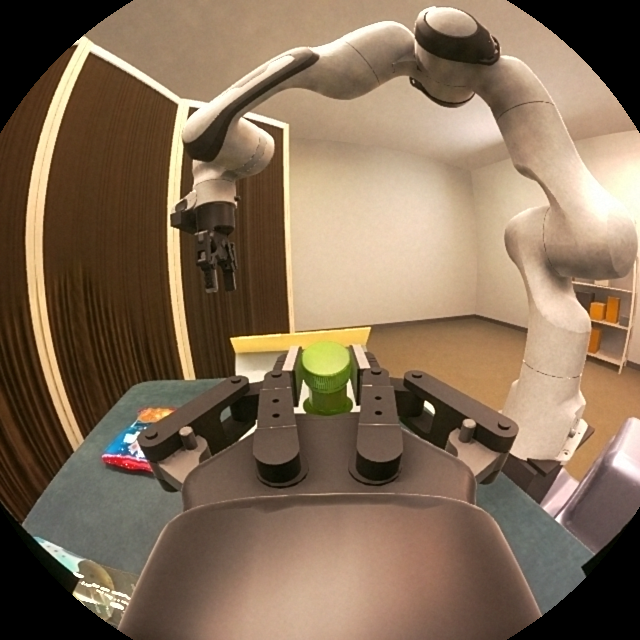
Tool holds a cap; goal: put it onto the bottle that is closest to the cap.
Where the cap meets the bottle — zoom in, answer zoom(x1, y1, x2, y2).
zoom(270, 330, 370, 430)
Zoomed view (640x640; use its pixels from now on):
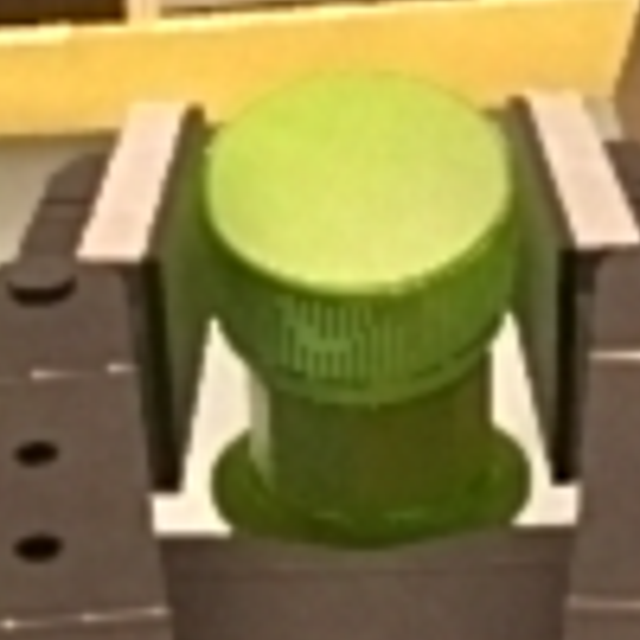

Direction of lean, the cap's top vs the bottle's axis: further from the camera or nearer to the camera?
nearer

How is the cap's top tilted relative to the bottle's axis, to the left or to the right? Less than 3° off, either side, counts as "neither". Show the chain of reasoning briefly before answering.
Bottom at [361, 281]
10 mm back along its center line: [358, 213]
If it were straight, that would be at [358, 187]
The difference has a component of 0.6 px to the left
At about 10.51 px/mm, that's 0.6 / 10.51 = 0.1 mm
Its top leans asin(0.1 / 10) = 1° that way, so its bottom points to the right
Answer: neither

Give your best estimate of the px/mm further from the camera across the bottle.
4.4

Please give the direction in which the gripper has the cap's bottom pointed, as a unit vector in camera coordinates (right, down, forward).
[0.04, 0.78, 0.62]

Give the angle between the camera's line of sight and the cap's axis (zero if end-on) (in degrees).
40°

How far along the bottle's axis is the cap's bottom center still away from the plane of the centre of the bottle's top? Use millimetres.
8.0 mm

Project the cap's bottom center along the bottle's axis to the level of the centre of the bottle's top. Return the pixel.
[363, 353]
